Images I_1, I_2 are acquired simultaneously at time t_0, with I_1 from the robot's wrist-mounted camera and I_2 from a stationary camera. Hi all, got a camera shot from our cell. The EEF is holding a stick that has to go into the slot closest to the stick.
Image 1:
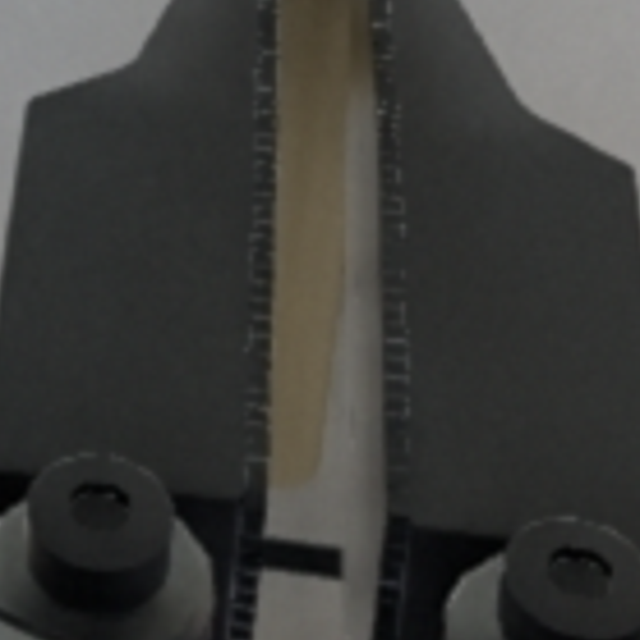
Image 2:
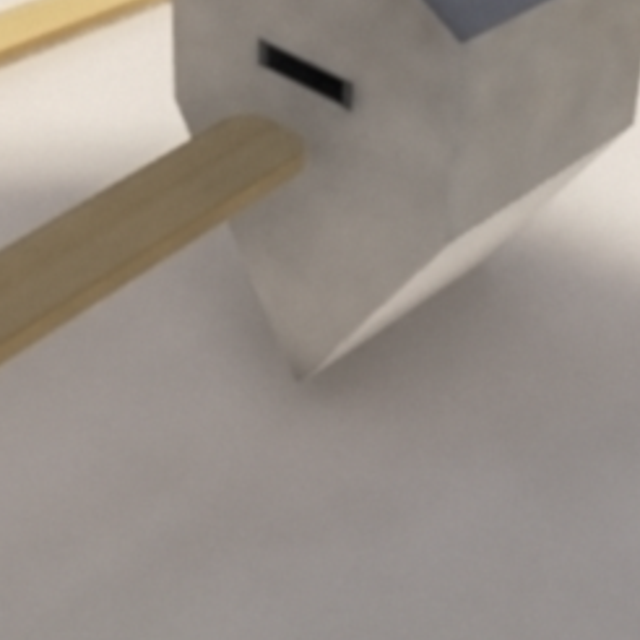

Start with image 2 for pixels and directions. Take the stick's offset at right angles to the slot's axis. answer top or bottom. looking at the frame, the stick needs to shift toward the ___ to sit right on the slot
top
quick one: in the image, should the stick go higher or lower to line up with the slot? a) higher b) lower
a
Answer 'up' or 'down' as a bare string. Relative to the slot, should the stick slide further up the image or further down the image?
up
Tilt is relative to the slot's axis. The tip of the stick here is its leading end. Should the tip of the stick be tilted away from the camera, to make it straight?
Yes
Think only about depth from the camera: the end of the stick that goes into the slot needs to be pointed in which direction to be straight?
Away from the camera
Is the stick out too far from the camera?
No
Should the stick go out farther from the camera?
Yes
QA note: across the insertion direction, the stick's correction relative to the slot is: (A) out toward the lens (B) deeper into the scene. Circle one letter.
B
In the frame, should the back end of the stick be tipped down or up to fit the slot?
up
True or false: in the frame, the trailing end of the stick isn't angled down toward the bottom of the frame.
False
